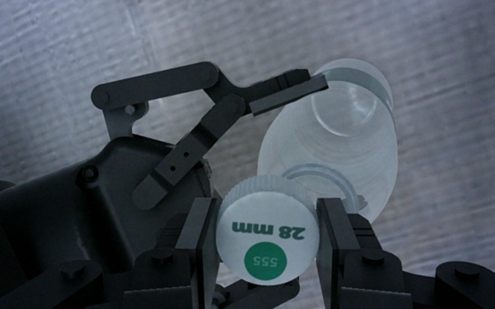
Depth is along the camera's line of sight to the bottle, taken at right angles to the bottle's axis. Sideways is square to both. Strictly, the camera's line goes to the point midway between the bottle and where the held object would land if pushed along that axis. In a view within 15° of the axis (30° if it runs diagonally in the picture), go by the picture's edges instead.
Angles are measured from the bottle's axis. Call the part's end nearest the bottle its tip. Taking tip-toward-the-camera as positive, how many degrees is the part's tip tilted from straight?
-5 degrees
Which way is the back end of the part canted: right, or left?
It's canted right.
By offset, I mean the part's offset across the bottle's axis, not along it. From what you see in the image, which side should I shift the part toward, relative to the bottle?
The right
